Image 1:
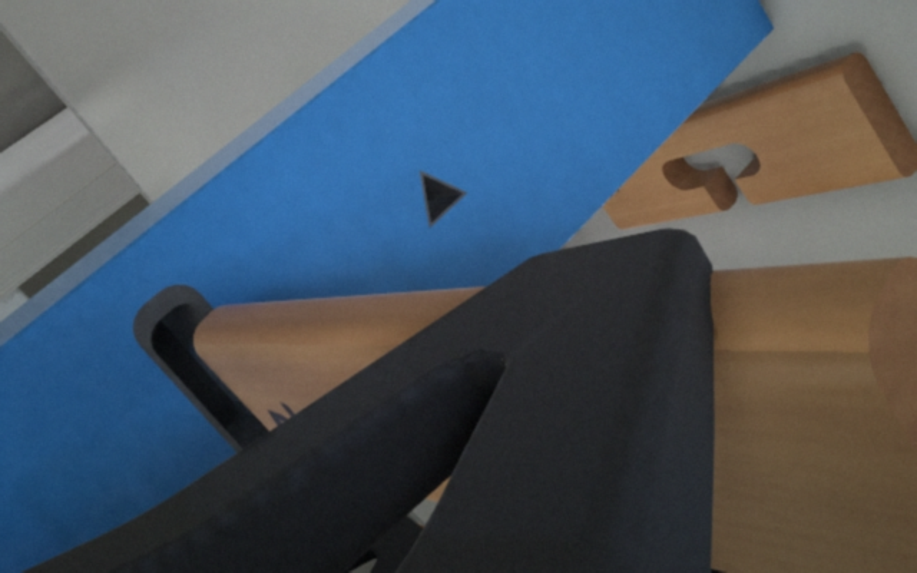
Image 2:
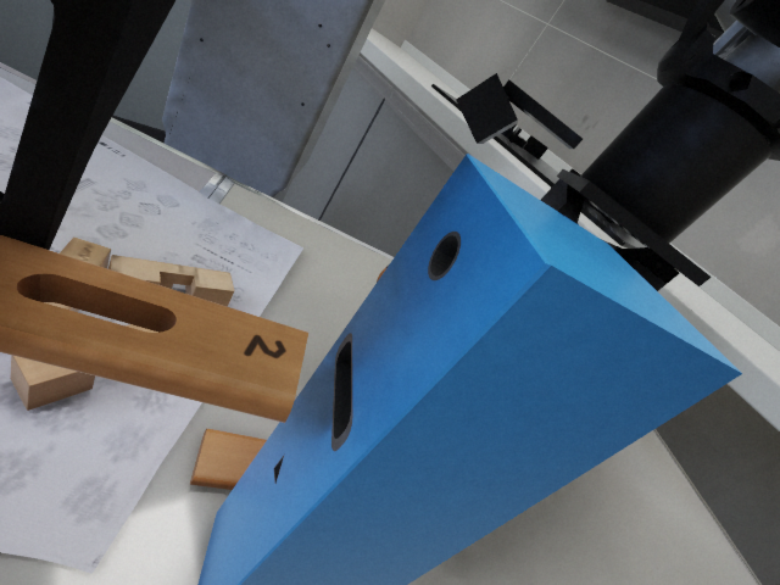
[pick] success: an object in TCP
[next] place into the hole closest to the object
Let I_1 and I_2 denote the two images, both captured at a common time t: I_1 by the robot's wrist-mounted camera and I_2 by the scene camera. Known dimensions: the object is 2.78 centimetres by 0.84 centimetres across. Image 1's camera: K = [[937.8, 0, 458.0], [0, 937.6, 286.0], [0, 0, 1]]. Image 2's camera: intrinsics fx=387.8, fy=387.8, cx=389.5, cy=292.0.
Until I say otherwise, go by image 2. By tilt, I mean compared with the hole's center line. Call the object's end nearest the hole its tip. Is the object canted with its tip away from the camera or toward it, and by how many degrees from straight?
Tip toward the camera, 7°

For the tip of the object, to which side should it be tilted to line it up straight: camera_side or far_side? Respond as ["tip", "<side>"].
["tip", "far_side"]

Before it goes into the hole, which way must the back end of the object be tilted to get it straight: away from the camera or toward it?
The back end must be tilted 7° toward the camera.

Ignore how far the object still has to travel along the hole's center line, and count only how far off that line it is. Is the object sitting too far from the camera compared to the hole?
Yes

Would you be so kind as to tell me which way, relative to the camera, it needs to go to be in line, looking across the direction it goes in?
Toward the camera

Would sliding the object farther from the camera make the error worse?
Yes
